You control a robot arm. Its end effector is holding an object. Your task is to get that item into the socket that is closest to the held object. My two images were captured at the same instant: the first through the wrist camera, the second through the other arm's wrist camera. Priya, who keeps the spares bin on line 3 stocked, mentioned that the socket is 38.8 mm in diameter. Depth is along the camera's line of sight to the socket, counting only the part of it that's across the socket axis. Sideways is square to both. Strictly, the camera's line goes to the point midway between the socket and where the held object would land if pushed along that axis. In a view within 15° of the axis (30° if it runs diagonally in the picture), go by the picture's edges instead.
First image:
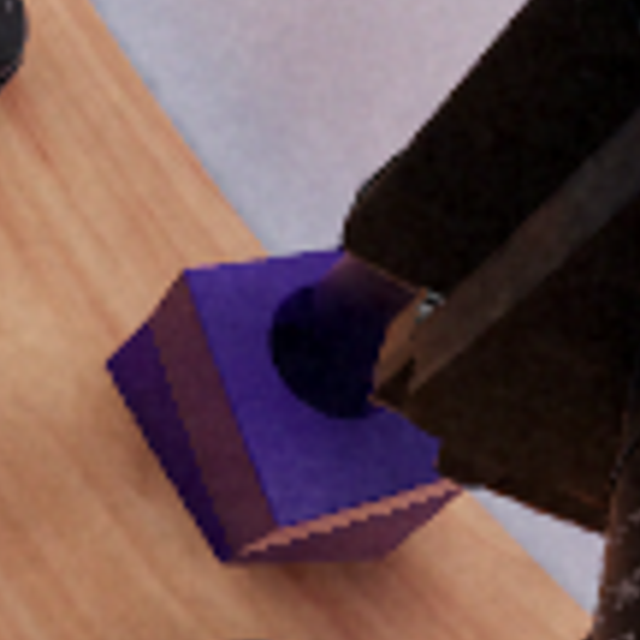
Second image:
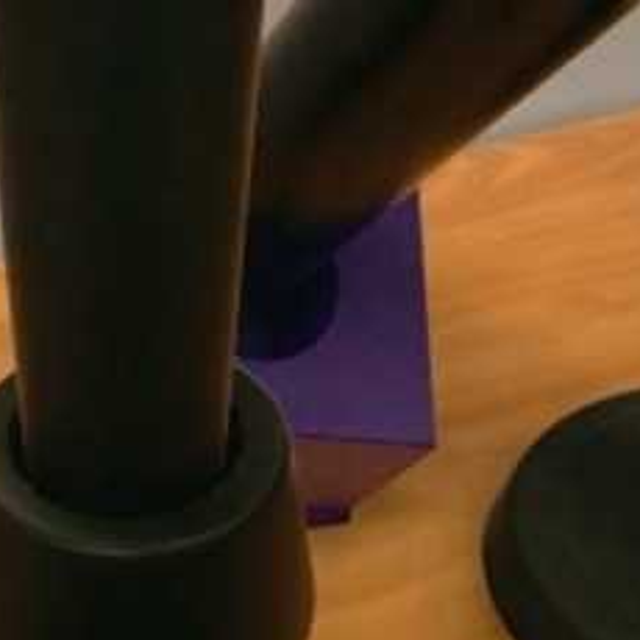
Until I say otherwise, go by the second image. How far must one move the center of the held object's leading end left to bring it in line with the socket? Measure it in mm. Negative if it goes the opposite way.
-7.8
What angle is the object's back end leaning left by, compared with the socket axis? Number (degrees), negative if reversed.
-7
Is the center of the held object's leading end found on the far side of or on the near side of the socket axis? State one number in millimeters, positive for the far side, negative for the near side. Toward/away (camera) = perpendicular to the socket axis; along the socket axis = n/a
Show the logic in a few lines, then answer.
The second image: leading end at (252, 203), socket at (253, 270)
The first image: leading end at (374, 320), socket at (339, 350)
Let g be the gap along the axis, d the offset away from the second image's camera, and s the offset to the right in the second image
s ≈ -7.8 mm
In the second image it looks 8.9 mm out along the axis: 0.63 g + 0.78 d + 0.02 s = 8.9
In the first image it looks 0.2 mm across the axis (right is positive): 0.87 d + 0.49 s = 0.2
Solving: g = 8.7 mm, d = 4.6 mm
So: 4.6
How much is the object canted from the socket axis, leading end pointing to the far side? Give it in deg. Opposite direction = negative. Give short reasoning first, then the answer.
If it were straight, the object would be seen about 41° from end-on
It's seen about 40° from end-on
Its back end leans 41 - 40 = 1° to the near side, so its leading end points to the far side
So: 1
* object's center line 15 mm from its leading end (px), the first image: (395, 304)
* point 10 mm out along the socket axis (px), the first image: (354, 337)
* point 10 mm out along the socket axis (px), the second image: (274, 241)
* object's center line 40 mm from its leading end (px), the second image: (374, 77)
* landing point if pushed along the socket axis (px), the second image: (235, 229)
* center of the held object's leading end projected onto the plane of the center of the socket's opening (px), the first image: (360, 332)
